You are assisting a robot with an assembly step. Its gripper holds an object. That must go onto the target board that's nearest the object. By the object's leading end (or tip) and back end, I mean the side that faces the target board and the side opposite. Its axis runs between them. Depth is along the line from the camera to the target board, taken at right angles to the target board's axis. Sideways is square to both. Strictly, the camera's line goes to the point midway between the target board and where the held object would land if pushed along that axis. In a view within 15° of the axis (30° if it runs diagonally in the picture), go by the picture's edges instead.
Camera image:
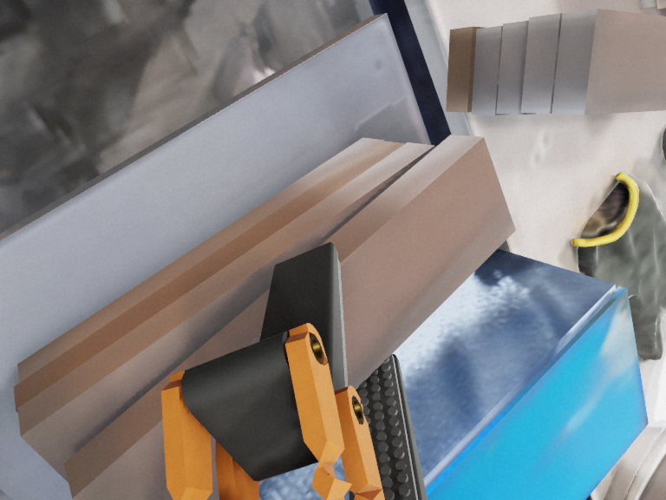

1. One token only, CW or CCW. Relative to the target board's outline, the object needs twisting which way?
CW

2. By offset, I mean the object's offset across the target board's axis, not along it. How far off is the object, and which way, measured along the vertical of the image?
4.8 mm toward the top

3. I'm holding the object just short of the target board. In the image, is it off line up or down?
up

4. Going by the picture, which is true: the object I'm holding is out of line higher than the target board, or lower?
higher

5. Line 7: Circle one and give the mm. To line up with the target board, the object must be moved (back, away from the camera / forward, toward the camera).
Forward, toward the camera, 6.4 mm

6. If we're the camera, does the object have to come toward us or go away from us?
toward us
